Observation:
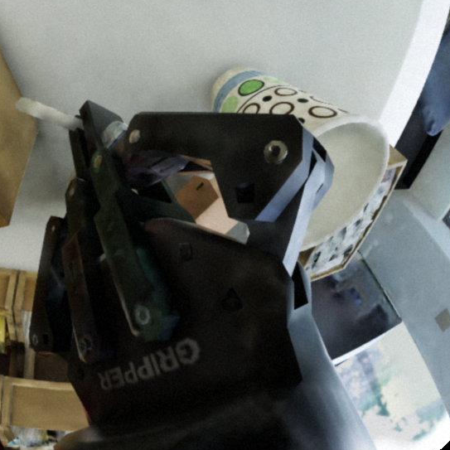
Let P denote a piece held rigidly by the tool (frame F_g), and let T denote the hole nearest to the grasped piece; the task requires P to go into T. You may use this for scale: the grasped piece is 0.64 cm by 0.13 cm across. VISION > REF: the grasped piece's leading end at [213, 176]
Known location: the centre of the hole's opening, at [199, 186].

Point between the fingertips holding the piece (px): [93, 120]
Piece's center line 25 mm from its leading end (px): [191, 168]
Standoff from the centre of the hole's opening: 0.12 cm
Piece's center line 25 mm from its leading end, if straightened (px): [189, 167]
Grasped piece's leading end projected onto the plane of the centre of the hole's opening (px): [214, 176]
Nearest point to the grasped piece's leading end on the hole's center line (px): [198, 186]
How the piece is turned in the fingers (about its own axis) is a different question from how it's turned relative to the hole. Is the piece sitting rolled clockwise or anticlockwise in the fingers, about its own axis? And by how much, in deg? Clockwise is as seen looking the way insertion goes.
Hard to tell from this view: probably between 11.0 degrees clockwise and 26.0 degrees anticlockwise. A closer look or another angle would help.
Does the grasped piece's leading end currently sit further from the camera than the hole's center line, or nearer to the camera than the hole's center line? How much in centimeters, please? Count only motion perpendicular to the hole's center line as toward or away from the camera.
0.97 cm nearer
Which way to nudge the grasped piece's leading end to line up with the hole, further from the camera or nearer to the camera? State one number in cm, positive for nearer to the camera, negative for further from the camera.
-0.97
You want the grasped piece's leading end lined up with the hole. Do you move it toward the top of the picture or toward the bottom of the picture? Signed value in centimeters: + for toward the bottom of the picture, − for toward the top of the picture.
0.97
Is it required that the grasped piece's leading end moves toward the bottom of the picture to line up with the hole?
Yes
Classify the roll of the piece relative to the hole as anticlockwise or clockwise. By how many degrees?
Unclear from this view: probably between 23.0 degrees clockwise and 13.0 degrees anticlockwise. A closer look or another angle would help.
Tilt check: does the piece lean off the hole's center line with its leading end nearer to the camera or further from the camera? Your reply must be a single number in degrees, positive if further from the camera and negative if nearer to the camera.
5.3
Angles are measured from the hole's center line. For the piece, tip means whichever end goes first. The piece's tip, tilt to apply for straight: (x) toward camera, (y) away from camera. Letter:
x
